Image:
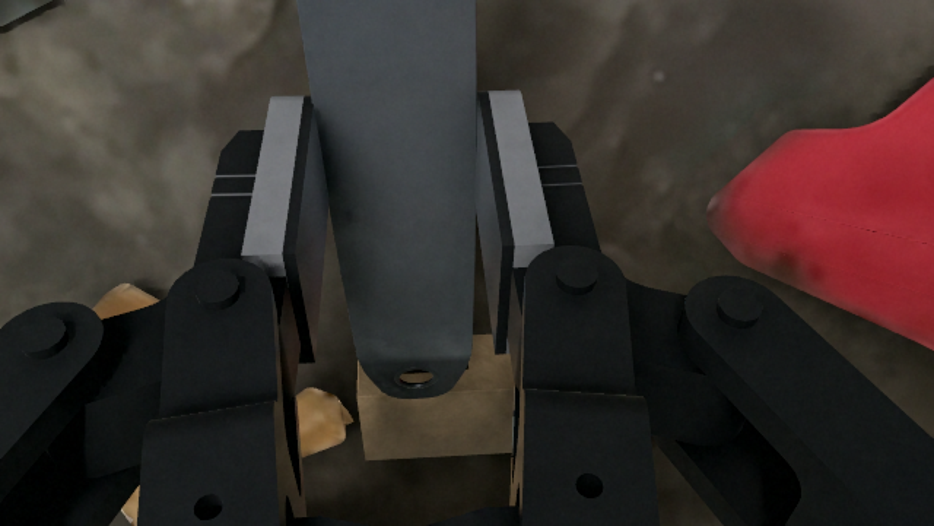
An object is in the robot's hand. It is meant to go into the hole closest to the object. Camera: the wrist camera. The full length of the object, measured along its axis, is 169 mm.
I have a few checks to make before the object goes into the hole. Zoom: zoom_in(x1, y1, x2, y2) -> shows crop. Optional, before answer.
zoom_in(210, 116, 620, 526)
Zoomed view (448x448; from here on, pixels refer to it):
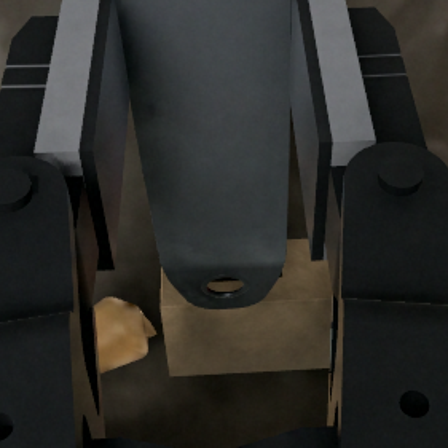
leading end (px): [227, 307]
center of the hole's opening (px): [235, 277]
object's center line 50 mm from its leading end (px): [217, 182]
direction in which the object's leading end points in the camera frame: [-0.01, 0.59, 0.81]
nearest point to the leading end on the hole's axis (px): [235, 263]
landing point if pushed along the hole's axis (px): [227, 321]
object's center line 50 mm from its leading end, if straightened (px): [219, 151]
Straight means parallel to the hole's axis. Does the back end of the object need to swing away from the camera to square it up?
Yes
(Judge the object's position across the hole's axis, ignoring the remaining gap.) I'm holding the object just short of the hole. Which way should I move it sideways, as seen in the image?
Right.
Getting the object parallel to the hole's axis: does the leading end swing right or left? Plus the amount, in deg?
left, 1°
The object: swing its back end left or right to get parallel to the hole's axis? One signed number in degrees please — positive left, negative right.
-1
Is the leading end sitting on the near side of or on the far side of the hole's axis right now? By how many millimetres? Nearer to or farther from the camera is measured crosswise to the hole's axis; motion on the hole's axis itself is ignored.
near side, 12.4 mm
